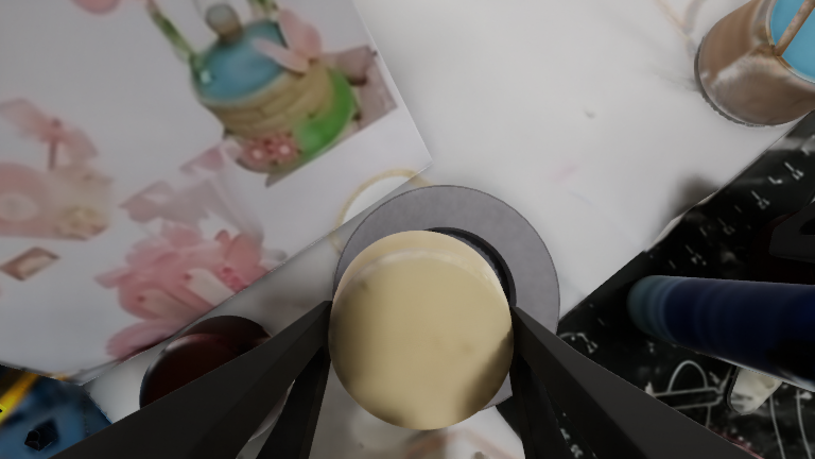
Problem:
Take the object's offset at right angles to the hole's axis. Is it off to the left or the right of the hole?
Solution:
left

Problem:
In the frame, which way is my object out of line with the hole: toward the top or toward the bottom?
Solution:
bottom

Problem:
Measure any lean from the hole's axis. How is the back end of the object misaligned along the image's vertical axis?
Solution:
Tilted down
